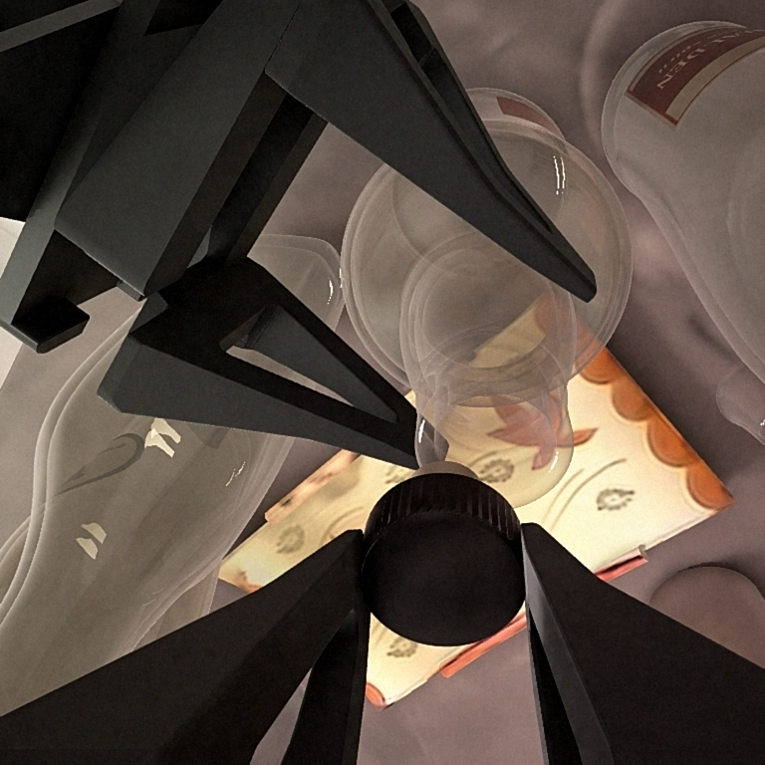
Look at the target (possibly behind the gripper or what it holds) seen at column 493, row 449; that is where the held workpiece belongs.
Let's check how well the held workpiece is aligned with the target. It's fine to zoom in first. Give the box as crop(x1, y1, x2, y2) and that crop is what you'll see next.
crop(330, 370, 720, 760)
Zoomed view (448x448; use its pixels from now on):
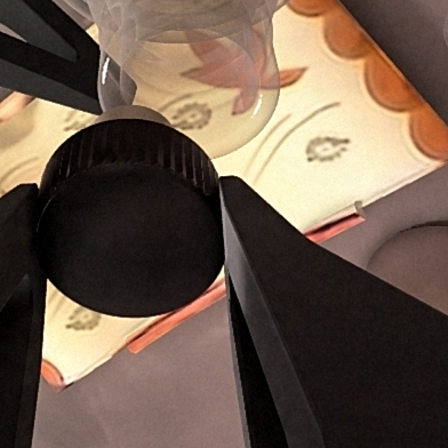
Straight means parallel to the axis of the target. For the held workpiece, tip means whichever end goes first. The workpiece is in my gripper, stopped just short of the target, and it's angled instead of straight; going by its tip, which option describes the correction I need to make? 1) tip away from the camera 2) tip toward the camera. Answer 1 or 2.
2
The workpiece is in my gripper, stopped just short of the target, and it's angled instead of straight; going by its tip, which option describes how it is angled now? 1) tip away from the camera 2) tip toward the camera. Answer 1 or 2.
1
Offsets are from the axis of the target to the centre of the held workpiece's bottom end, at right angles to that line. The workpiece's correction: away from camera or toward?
Toward the camera.
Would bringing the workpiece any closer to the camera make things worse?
No
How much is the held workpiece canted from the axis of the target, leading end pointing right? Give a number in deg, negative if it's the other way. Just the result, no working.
-1
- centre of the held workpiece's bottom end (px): [132, 140]
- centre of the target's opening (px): [188, 91]
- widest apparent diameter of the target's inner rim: 140 px
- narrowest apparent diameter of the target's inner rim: 117 px
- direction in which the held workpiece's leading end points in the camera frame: [0.09, -0.42, 0.90]
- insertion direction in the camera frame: [0.10, -0.46, 0.88]
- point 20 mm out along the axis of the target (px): [192, 165]
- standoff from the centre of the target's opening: 1.1 mm
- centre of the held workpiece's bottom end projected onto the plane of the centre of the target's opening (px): [132, 136]
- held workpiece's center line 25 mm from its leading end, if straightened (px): [127, 242]
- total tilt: 3°
